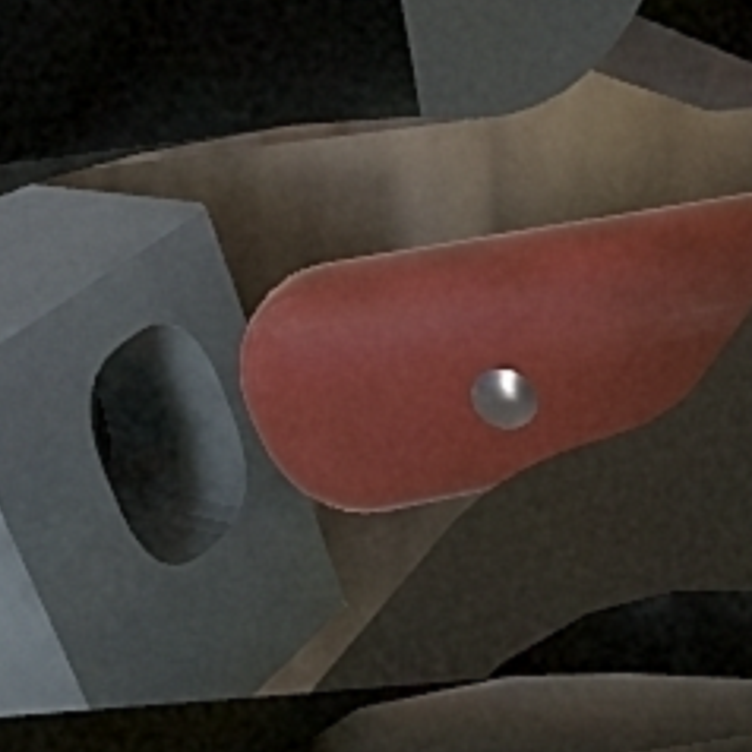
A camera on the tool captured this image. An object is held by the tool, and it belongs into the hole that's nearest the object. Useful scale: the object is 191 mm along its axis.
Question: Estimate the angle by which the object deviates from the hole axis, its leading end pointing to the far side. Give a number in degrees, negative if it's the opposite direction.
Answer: -14

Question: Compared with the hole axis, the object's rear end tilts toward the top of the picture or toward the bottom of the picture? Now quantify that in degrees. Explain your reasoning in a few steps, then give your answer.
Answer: Leading end at (263, 404)
30 mm back along its center line: (687, 329)
If it were straight, that would be at (630, 473)
The difference has a component of 159.3 px toward the top of the picture
At about 16.4 px/mm, that's 159.3 / 16.4 = 9.7 mm
Its rear end leans asin(9.7 / 30) = 19° that way, so its leading end points toward the bottom of the picture
=> 19° up

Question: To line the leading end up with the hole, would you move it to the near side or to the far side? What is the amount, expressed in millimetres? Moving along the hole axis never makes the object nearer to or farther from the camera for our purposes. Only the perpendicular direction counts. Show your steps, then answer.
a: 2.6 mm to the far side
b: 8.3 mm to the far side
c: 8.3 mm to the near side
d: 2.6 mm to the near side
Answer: Leading end at (263, 404), hole at (171, 445)
Gap along the axis ≈ 10.3 mm
Pushed straight in, it lands at (158, 385)
Its miss has a component of 28.2 px to the near side
Scale that way ≈ 10.87 px/mm
Offset = 28.2 / 10.87 = 2.6 mm
=> a

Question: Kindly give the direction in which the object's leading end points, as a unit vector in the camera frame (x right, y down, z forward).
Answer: [-0.96, 0.18, 0.22]

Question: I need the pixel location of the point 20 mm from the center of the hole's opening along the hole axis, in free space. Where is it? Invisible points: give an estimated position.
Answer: (383, 490)
